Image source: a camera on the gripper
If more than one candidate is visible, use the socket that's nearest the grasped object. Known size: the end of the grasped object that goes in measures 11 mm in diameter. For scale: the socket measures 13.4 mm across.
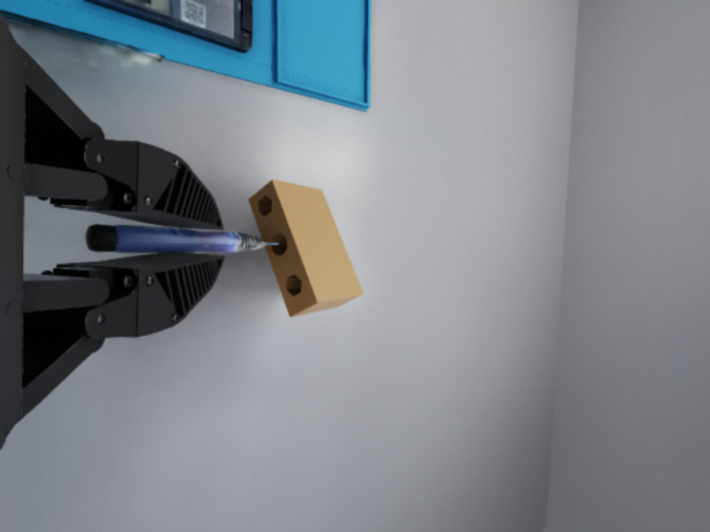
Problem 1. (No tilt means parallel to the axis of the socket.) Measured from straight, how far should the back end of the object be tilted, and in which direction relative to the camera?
7°, toward the camera
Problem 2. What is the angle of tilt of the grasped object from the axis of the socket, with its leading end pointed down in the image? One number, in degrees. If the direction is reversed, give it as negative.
1
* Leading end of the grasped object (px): (278, 243)
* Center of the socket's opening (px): (279, 244)
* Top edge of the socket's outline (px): (279, 233)
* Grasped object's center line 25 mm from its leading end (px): (242, 242)
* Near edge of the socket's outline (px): (287, 244)
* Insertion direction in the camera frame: [0.55, -0.04, 0.83]
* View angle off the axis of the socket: 45 deg
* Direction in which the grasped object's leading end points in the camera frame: [0.65, -0.02, 0.76]
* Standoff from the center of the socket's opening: 2 mm
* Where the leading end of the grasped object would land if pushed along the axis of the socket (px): (281, 243)
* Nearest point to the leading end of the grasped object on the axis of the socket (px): (276, 244)
